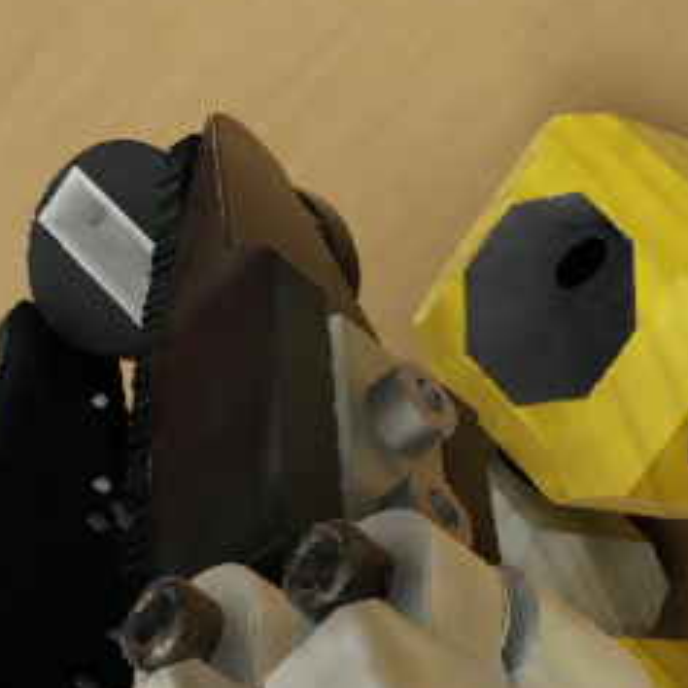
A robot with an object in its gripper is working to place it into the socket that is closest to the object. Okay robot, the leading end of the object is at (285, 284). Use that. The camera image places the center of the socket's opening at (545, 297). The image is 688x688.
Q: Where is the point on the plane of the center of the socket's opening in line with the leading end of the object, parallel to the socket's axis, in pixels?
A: (394, 308)
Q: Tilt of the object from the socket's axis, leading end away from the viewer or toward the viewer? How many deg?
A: away, 10 deg
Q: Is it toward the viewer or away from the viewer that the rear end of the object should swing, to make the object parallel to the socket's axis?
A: away
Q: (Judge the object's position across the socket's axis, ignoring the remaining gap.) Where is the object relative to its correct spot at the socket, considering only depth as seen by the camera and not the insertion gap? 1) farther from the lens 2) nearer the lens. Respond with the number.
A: 1
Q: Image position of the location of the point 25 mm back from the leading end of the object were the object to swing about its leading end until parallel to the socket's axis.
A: (74, 239)
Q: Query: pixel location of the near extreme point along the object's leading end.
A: (365, 303)
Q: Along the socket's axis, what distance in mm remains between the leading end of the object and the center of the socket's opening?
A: 14.8 mm
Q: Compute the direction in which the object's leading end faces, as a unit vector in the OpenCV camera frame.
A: [0.57, 0.15, 0.81]
